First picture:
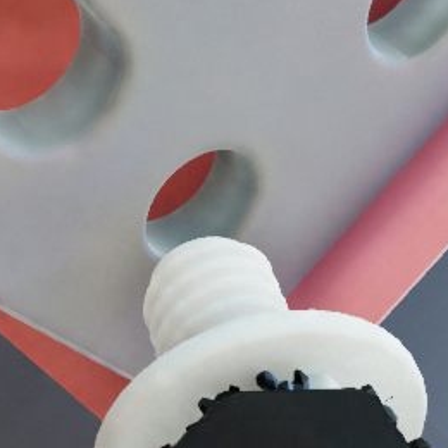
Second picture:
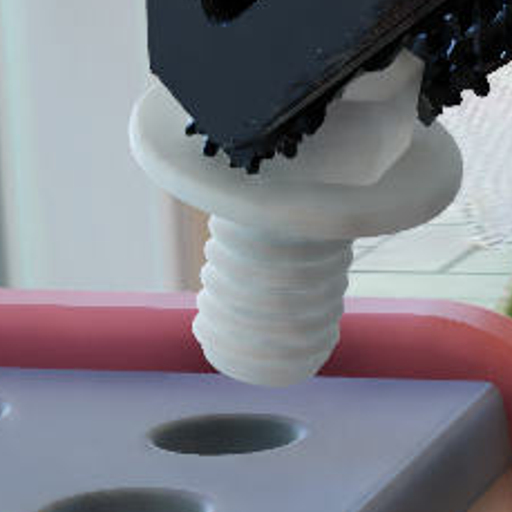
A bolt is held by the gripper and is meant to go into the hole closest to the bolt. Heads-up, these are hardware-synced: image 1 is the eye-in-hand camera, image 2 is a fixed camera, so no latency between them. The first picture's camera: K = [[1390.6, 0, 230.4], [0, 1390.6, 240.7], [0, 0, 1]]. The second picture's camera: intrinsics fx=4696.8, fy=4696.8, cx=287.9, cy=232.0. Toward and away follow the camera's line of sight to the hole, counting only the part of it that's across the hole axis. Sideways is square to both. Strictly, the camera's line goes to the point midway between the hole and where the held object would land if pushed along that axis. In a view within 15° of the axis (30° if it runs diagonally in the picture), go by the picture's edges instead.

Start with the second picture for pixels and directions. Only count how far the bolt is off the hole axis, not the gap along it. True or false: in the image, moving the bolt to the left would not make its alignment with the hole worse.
True

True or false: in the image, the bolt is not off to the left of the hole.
True

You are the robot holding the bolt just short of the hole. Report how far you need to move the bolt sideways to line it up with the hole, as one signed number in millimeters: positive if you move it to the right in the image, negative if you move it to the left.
-4.2 mm

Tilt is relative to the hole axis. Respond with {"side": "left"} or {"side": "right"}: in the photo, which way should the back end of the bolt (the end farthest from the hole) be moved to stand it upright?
{"side": "left"}

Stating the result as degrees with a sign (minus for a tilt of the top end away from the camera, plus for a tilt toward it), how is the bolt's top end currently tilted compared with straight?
+16°

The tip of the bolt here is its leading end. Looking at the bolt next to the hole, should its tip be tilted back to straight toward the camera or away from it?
Its tip should be tilted back toward the camera.

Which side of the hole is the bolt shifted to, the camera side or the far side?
The camera side, 4.5 mm.

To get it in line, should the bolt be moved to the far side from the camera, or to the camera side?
To the far side from the camera, 4.5 mm.

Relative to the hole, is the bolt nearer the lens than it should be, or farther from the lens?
Nearer
